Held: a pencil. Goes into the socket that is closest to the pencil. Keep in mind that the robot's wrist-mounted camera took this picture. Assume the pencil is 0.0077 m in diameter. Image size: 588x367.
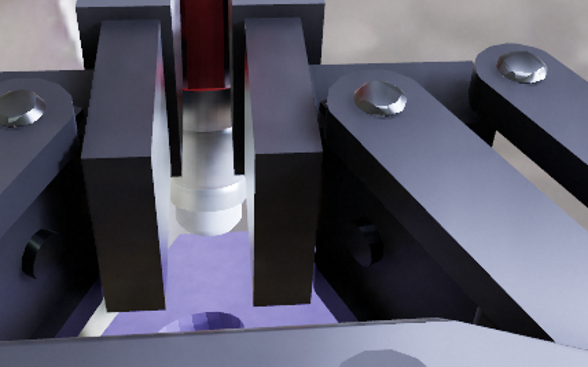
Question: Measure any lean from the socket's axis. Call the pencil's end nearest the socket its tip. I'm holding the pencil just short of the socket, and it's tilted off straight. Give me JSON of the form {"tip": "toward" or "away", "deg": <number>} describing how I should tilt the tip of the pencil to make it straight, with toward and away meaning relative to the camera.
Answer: {"tip": "toward", "deg": 2.3}
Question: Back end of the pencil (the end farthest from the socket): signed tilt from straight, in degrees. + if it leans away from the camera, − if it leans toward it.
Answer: -2.3°
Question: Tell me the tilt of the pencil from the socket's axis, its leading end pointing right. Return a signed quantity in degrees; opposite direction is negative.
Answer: -8.9
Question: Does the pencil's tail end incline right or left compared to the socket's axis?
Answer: right
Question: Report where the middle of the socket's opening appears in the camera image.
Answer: (197, 337)
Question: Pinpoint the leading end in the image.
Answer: (209, 225)
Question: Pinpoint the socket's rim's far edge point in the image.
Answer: (193, 314)
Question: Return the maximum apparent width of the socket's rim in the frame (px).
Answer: 97 px
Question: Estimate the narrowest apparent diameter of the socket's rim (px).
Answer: 50 px
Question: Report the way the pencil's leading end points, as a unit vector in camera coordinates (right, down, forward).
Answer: [0.00, 0.96, 0.28]
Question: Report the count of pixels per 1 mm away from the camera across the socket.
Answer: 4.9
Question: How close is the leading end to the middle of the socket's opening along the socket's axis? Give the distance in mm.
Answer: 12.4 mm
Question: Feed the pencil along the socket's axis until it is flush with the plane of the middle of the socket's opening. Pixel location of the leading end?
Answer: (230, 330)
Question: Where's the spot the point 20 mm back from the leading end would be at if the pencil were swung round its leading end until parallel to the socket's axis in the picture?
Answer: (170, 37)
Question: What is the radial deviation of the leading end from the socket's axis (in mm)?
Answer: 3.6 mm
